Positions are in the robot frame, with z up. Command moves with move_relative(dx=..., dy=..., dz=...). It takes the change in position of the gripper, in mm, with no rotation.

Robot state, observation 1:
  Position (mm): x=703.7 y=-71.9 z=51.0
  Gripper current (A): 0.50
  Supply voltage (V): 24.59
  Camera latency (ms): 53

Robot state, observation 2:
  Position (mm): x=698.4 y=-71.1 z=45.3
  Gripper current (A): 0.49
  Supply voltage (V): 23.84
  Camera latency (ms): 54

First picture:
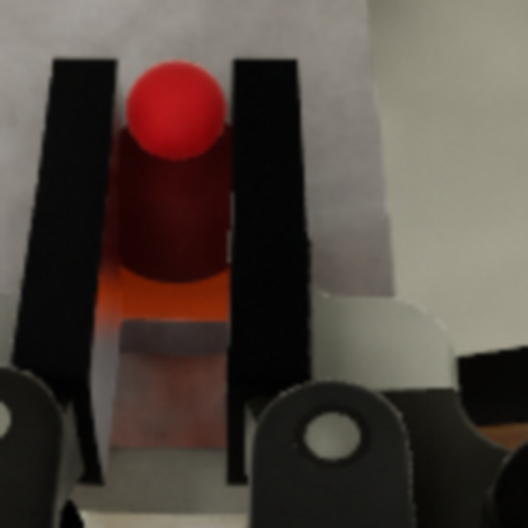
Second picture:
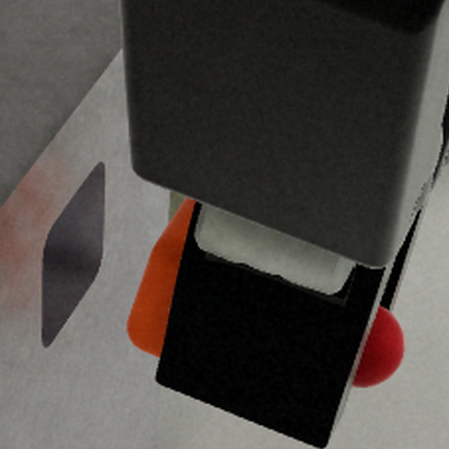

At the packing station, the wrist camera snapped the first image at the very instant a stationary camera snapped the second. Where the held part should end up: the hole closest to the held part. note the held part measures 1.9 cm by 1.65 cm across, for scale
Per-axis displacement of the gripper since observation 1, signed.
x=-5.3 y=0.8 z=-5.7
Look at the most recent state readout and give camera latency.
54 ms
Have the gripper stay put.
move_relative(dx=0.0, dy=0.0, dz=0.0)
